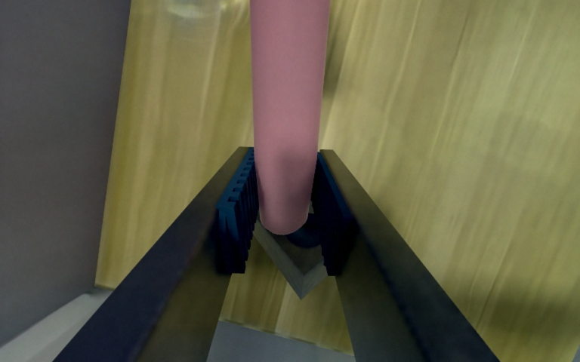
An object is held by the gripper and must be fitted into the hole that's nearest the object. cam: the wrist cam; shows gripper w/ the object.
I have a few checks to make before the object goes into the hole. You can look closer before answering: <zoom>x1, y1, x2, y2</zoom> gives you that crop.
<zoom>50, 30, 370, 350</zoom>
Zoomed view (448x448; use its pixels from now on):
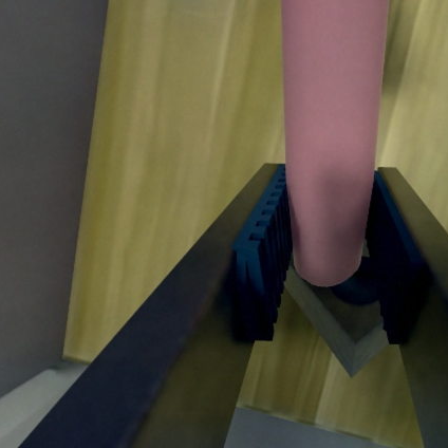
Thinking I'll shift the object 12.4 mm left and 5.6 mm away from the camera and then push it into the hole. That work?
No. That move goes the wrong way. Move the object 12.4 mm right and 5.6 mm away from the camera. Then slide it straight in.
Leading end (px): [327, 265]
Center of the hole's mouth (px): [360, 278]
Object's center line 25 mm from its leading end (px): [328, 208]
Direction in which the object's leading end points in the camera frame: [-0.03, 0.81, 0.58]
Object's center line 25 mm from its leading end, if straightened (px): [327, 208]
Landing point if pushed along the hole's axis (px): [328, 287]
